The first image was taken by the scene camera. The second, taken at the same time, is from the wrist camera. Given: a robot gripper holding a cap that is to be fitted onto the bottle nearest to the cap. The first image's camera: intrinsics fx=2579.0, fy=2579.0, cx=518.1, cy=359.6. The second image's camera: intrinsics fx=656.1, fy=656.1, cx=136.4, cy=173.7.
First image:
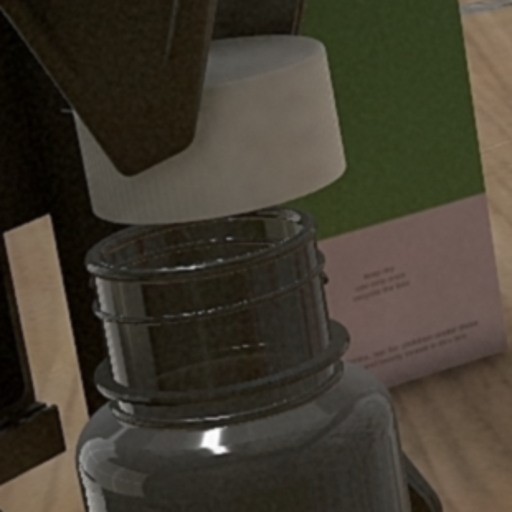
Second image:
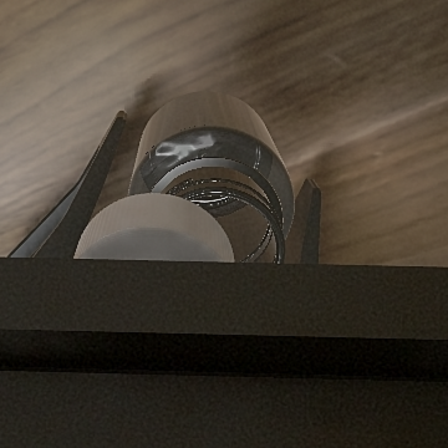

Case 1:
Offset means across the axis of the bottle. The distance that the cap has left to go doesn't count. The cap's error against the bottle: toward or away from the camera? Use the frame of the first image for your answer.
Away
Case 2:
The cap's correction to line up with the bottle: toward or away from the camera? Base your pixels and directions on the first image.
Toward
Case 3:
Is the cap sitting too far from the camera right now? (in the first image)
Yes
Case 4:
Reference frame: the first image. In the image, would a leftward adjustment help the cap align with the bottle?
Yes
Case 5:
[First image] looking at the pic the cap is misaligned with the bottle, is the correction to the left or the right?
to the left
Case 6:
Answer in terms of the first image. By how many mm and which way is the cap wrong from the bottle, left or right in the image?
3.9 mm right
